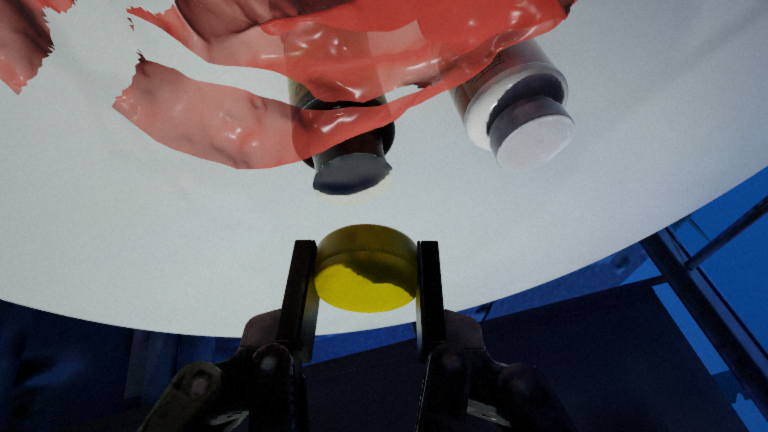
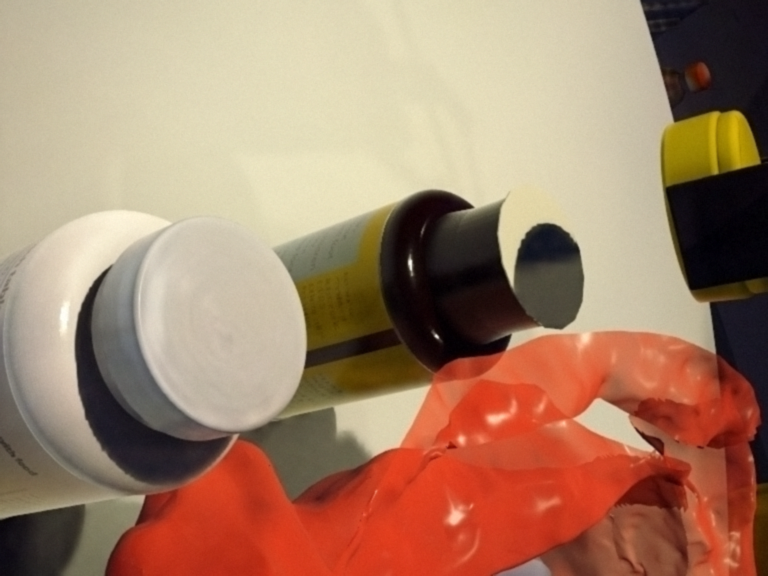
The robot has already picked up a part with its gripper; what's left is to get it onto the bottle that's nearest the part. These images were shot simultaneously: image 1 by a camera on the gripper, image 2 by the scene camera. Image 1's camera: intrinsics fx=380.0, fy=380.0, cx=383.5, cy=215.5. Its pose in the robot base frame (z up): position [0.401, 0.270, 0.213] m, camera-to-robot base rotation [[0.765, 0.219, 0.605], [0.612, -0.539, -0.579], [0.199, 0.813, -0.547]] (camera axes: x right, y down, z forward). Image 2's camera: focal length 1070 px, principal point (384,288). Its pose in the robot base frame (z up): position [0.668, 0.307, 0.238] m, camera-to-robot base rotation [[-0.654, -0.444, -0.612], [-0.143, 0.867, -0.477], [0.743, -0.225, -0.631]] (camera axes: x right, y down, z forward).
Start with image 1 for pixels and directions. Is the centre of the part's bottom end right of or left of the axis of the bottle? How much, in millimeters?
Left, 0.4 mm
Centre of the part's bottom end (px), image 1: (367,255)
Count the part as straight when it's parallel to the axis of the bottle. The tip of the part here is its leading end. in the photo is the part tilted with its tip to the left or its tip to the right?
right
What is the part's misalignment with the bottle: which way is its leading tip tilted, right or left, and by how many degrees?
Right, 12 degrees
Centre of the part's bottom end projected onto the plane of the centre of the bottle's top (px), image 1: (353,182)
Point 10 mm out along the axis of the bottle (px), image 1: (357,200)
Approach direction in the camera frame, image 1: [-0.20, -0.81, 0.55]
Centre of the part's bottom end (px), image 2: (685,213)
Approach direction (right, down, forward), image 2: [-0.74, 0.22, 0.63]
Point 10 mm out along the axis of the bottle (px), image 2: (579,245)
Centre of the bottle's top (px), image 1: (353,182)
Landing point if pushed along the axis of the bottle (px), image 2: (543,254)
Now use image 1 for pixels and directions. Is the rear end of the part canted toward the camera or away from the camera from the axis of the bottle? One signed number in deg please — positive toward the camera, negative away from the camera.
7
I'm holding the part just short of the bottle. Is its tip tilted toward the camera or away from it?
Away from the camera.
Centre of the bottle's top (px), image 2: (543,256)
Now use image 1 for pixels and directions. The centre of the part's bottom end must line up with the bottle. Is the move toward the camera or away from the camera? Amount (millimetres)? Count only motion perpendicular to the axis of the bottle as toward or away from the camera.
Toward, 0.2 mm
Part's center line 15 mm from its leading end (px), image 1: (366,290)
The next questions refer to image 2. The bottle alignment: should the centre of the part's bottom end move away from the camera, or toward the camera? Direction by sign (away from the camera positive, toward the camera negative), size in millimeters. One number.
-0.3
